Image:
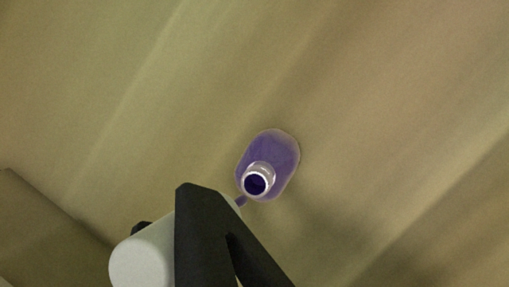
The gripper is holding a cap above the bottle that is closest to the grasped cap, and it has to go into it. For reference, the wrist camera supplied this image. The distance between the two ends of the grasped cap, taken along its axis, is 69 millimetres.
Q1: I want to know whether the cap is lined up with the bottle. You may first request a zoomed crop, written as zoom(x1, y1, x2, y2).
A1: zoom(190, 160, 290, 260)
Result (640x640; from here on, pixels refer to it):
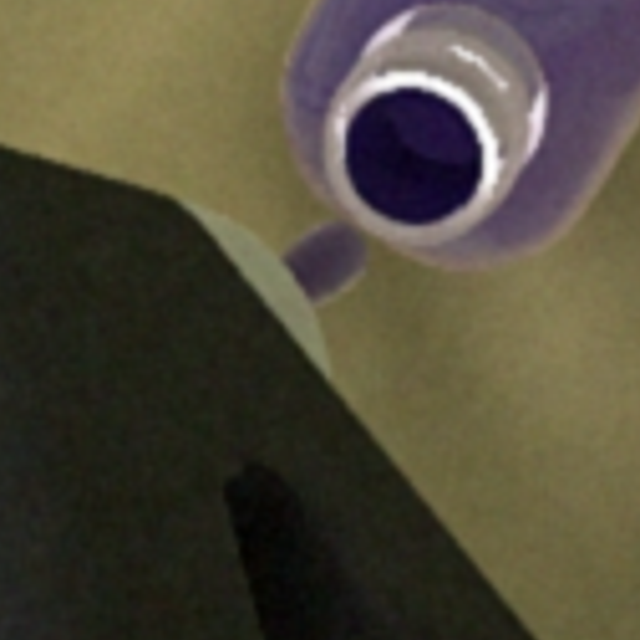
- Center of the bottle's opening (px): [412, 157]
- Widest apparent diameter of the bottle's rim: 142 px
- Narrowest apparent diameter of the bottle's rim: 131 px
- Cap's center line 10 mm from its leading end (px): [286, 288]
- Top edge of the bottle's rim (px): [412, 88]
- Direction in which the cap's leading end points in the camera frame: [0.29, -0.07, 0.96]
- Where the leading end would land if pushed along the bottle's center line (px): [392, 174]
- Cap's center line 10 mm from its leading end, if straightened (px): [301, 313]
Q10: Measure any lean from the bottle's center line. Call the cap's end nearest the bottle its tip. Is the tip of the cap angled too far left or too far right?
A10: Too far right
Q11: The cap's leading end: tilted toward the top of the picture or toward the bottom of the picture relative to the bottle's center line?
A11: Down
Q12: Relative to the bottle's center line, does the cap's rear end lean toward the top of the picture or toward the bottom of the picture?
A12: Up
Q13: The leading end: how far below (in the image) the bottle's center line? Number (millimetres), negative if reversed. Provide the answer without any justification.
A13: 1.2
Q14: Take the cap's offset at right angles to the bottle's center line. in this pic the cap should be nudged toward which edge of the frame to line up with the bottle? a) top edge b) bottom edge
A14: a
